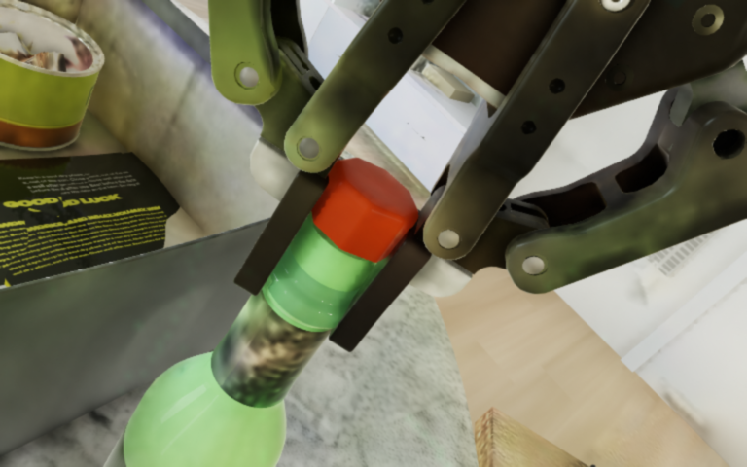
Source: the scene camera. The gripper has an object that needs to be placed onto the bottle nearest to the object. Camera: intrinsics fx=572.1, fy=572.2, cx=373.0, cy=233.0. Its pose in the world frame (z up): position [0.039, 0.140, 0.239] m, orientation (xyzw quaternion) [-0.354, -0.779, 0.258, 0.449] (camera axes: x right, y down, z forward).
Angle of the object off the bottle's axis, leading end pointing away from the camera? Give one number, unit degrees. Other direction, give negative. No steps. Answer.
0
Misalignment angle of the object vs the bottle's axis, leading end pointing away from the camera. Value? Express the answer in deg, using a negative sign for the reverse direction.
0
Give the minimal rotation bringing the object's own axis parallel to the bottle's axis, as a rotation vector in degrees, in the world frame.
[0, 0, 0]
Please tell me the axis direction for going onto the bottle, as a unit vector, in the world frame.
[0.00, 0.00, -1.00]
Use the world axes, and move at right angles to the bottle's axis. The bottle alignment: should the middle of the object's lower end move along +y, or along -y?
-y
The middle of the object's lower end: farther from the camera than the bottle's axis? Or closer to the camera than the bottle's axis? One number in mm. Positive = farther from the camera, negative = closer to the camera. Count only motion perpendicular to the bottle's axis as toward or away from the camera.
-2.4
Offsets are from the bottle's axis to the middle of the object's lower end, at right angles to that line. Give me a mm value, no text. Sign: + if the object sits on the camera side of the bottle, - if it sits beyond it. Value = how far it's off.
2.4
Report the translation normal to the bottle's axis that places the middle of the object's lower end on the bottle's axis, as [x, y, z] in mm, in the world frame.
[-2.3, -0.8, 0.0]
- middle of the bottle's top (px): (347, 230)
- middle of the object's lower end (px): (351, 227)
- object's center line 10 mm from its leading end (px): (372, 196)
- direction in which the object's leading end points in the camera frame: [-0.52, 0.72, 0.46]
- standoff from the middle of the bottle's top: 2.8 mm
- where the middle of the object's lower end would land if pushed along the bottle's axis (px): (346, 235)
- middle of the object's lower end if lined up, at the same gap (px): (352, 222)
